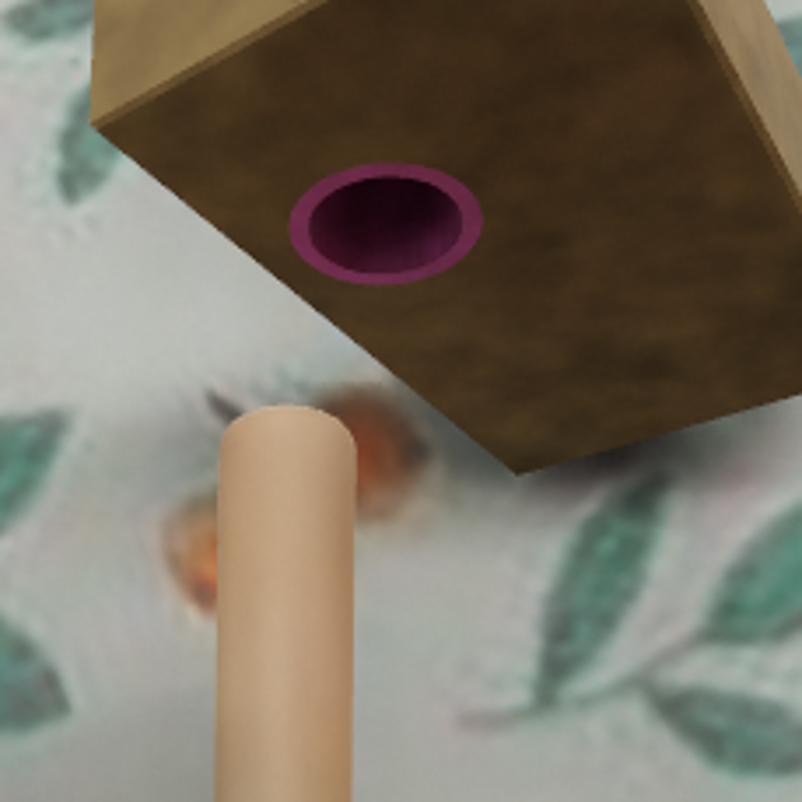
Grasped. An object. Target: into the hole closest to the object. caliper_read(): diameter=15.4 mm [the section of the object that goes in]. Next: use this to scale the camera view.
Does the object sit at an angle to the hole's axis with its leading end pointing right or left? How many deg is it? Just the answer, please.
right, 1 deg

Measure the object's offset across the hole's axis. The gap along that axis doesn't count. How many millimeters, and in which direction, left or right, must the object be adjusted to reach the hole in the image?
12 mm, right

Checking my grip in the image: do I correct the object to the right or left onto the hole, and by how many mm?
Right, 12 mm

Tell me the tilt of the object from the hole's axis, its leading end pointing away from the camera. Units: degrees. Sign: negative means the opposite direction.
-7

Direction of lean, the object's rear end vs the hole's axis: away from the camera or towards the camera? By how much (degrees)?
away, 7 deg

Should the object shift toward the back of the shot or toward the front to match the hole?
Toward the back

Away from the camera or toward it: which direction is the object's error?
Toward the camera.
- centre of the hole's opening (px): (385, 228)
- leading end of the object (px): (287, 414)
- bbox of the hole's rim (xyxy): [308, 176, 462, 274]
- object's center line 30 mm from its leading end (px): (284, 677)
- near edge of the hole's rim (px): (387, 176)
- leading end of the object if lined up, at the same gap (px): (387, 456)
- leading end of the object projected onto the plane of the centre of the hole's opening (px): (289, 172)
